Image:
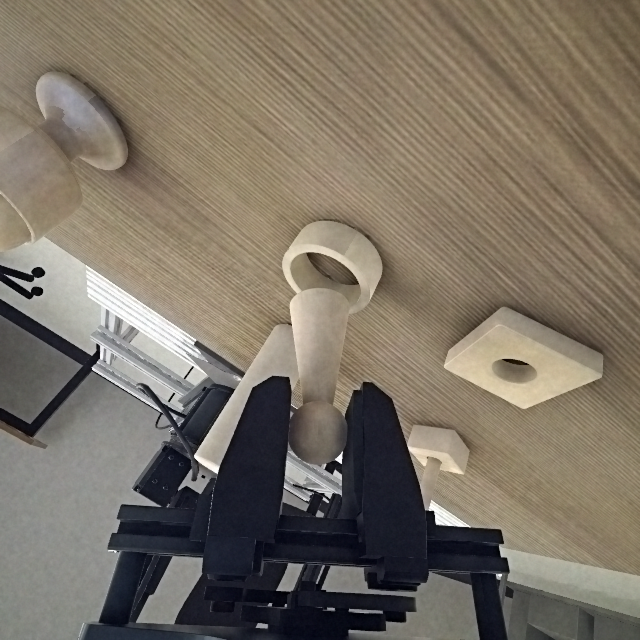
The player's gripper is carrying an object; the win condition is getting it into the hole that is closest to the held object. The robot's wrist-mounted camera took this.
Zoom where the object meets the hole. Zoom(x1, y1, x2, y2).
zoom(70, 180, 420, 530)
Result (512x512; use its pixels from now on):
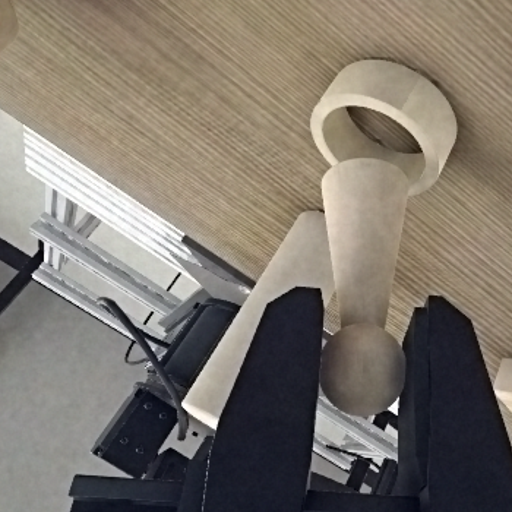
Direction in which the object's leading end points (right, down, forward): [0.01, -0.80, 0.60]
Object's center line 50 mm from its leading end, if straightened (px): (275, 343)
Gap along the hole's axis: 13.0 mm
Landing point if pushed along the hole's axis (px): (383, 153)

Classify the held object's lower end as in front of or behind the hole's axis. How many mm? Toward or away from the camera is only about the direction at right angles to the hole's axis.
In front, 1.6 mm
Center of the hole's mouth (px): (372, 150)
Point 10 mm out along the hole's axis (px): (357, 174)
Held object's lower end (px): (365, 185)

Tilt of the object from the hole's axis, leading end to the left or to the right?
Left

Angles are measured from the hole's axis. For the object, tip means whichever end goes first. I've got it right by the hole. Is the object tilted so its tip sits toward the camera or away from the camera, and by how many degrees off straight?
Tip away from the camera, 10°

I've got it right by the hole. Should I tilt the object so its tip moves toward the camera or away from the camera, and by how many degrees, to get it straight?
Tip toward the camera, 10°

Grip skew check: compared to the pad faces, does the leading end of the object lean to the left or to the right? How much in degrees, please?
Left, 2°
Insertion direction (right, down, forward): [0.42, -0.75, 0.52]
